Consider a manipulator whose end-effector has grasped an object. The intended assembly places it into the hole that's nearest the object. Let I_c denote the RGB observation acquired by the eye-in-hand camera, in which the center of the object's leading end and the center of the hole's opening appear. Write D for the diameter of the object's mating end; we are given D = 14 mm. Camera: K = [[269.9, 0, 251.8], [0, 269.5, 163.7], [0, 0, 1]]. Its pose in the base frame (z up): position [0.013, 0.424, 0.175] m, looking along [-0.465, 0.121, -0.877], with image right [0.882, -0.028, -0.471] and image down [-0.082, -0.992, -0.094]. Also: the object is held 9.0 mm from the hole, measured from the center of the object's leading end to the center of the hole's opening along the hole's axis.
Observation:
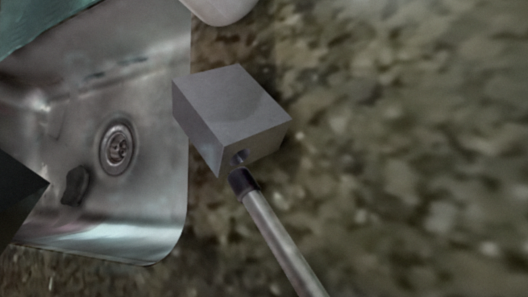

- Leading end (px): (237, 174)
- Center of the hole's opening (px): (240, 157)
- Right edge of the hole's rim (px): (249, 149)
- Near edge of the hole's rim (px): (236, 152)
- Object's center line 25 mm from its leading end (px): (257, 208)
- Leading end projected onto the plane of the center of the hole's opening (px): (228, 163)
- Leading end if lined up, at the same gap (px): (248, 168)

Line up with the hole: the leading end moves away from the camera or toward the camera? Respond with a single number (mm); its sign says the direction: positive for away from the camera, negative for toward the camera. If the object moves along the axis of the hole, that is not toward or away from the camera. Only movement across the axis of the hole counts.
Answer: 2.9

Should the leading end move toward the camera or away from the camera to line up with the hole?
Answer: Away

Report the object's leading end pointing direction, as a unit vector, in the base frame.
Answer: [-0.61, 0.77, -0.20]

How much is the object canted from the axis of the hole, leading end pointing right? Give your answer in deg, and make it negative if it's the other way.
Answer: 5

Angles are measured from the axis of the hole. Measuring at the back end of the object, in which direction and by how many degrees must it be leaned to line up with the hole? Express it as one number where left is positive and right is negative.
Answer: -5°

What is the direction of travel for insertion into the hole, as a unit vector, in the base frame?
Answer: [-0.63, 0.78, 0.00]

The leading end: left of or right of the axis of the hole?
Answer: Left

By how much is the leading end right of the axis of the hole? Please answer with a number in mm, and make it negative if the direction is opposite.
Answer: -7.4

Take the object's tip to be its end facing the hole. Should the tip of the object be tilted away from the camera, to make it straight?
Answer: No

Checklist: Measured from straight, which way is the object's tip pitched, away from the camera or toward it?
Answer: The tip is pitched 11° away from the camera.
